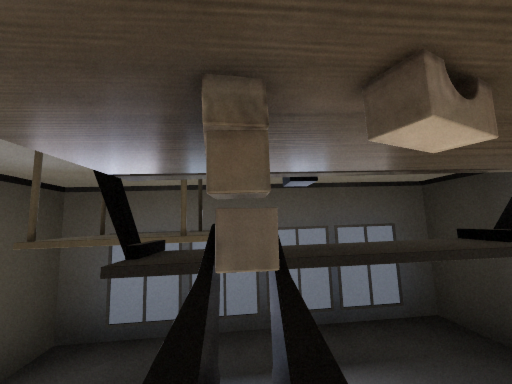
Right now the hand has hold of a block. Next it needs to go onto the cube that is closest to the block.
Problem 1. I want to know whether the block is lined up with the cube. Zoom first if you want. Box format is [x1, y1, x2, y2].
[180, 160, 300, 280]
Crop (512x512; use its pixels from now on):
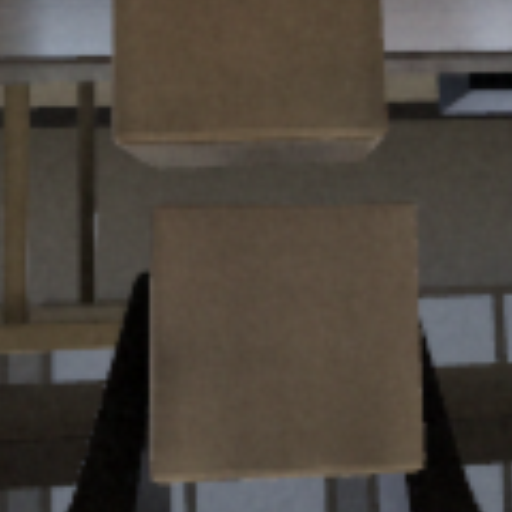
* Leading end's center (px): (274, 210)
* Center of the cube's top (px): (254, 155)
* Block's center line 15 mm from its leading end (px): (274, 334)
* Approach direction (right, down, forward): [-0.03, -0.99, 0.13]
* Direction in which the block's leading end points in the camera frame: [-0.01, -0.99, 0.13]
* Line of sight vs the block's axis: 87°
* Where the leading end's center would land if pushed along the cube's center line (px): (272, 159)
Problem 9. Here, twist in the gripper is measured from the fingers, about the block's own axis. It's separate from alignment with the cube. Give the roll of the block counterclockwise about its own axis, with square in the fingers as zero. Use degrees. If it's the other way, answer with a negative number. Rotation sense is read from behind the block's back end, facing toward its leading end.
-6
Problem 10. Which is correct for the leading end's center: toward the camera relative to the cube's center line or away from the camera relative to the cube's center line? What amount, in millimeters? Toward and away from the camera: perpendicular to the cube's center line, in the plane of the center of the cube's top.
Unclear from this view: somewhere between 8 mm toward and 12 mm away. A closer look or another angle would help.
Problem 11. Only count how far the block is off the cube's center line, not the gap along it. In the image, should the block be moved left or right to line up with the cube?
Left
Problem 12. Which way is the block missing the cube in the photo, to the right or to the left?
It's missing it to the right.
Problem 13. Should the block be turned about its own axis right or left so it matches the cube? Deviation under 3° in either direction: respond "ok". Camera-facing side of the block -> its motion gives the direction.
Left
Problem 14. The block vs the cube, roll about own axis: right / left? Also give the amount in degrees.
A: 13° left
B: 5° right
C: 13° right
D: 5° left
B
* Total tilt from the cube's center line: 1°
